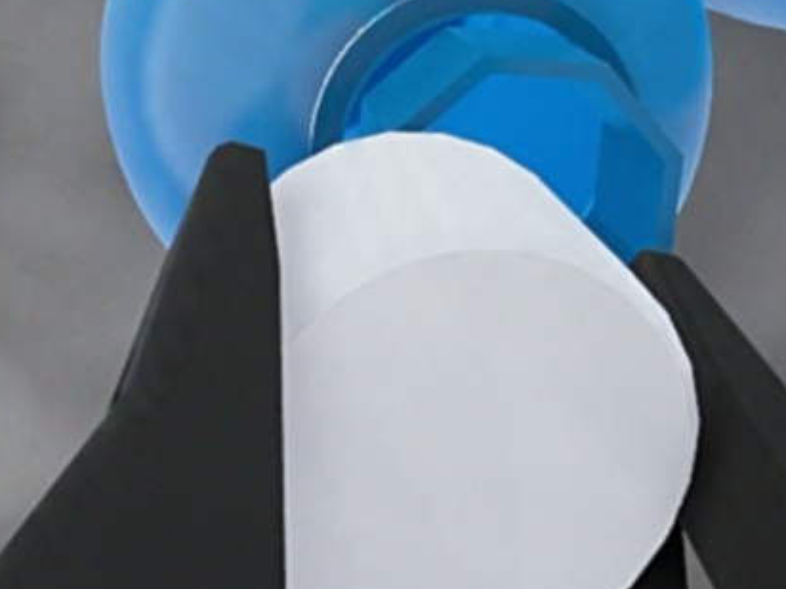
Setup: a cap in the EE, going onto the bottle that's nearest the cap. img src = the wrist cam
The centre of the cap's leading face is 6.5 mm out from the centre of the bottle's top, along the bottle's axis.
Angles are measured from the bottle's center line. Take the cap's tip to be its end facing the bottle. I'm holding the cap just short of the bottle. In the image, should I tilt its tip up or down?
Down

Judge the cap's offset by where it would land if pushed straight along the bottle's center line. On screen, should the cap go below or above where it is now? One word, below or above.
above

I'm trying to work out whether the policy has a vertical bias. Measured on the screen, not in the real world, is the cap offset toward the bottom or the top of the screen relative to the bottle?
Bottom

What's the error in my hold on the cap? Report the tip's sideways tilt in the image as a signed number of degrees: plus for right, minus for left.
-4°

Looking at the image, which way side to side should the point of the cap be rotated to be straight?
Right

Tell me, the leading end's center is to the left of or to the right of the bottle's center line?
left
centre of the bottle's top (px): (530, 206)
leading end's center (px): (400, 327)
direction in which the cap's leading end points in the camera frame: [-0.14, -0.28, 0.95]
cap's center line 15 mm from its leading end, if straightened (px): (427, 391)
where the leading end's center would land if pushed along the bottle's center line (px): (390, 304)
